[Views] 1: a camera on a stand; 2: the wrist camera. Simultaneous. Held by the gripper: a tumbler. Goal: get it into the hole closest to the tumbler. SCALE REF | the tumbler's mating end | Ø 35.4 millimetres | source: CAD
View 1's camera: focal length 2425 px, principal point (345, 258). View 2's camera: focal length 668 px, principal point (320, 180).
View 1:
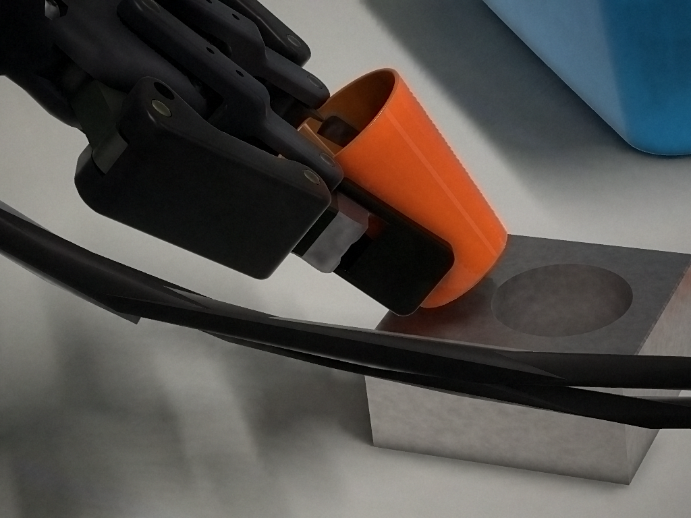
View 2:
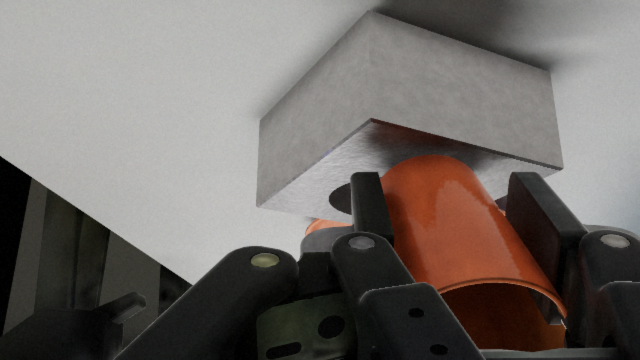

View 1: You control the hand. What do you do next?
Tilt the tumbler's tail end 33 degrees right and 2 degrees to the near side, pivoting on its leading end. Shift the tumbler 25 mm right and 5 mm to the near side. Then guide it straight in.
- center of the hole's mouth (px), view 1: (561, 299)
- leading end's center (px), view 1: (462, 267)
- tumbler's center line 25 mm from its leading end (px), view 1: (402, 200)
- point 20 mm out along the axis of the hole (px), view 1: (556, 232)
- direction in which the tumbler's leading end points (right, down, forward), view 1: [0.63, 0.69, 0.34]
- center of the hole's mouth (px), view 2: (387, 199)
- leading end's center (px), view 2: (424, 199)
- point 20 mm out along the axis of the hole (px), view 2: (389, 261)
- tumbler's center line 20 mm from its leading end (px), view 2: (440, 247)
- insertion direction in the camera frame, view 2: [0.01, -0.93, 0.38]
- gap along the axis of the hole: 9 mm
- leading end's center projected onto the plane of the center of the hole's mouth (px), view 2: (422, 168)
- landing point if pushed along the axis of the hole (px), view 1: (465, 297)
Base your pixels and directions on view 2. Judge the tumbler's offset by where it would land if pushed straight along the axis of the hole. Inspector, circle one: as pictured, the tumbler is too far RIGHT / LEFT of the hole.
Right
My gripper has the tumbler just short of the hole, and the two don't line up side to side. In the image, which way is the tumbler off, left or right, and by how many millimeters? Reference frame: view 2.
Right, 11 mm
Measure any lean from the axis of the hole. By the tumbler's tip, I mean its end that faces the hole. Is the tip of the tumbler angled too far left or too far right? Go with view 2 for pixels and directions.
Too far left
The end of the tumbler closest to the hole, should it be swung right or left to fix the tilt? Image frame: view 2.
It should be swung right.
